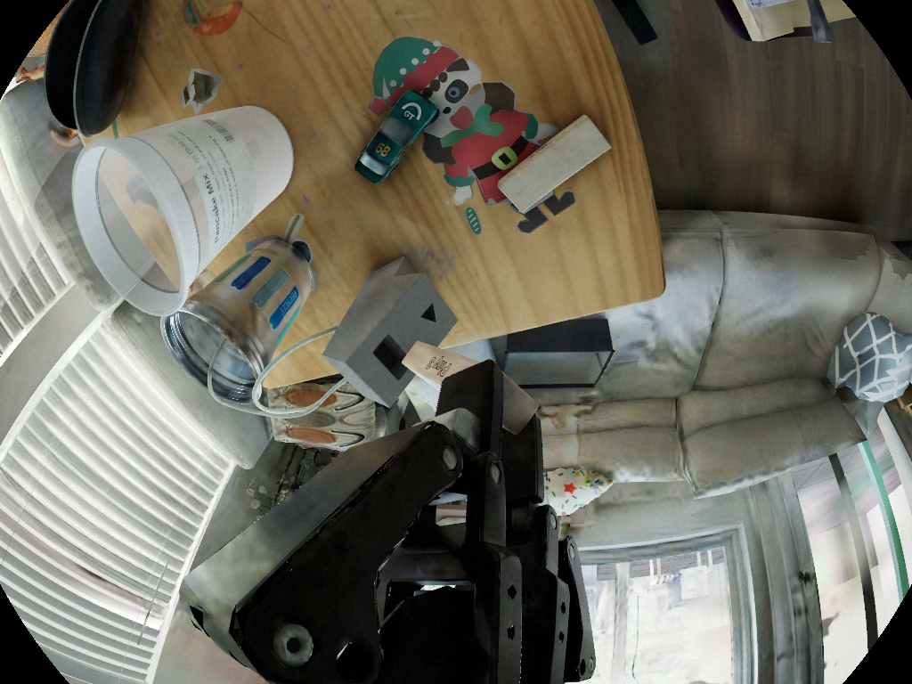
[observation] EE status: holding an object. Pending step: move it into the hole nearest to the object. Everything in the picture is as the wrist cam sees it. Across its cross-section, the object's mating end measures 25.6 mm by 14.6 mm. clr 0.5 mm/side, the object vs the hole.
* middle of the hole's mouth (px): (393,357)
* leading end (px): (426,364)
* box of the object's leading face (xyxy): [400, 339, 450, 388]
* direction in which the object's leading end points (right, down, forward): [-0.46, -0.13, 0.88]
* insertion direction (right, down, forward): [-0.66, -0.08, 0.75]
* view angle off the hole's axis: 32 degrees
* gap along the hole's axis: 33.8 mm
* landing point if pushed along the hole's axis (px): (393,357)

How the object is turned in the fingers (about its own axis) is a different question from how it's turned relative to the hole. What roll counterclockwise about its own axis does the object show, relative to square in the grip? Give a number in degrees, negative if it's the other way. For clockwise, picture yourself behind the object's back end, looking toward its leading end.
7

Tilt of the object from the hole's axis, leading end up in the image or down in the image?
up

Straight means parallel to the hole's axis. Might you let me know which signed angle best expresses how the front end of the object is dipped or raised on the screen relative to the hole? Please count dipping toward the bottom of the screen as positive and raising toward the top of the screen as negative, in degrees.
-6°

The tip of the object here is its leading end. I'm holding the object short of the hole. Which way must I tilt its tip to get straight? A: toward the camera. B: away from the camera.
A

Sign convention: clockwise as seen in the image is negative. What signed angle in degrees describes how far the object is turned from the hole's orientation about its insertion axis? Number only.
8

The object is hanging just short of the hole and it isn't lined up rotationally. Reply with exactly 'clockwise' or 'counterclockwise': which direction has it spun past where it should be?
counterclockwise

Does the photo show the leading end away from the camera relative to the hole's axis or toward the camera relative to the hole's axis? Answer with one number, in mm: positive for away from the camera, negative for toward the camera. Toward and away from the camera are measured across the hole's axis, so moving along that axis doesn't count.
-0.2
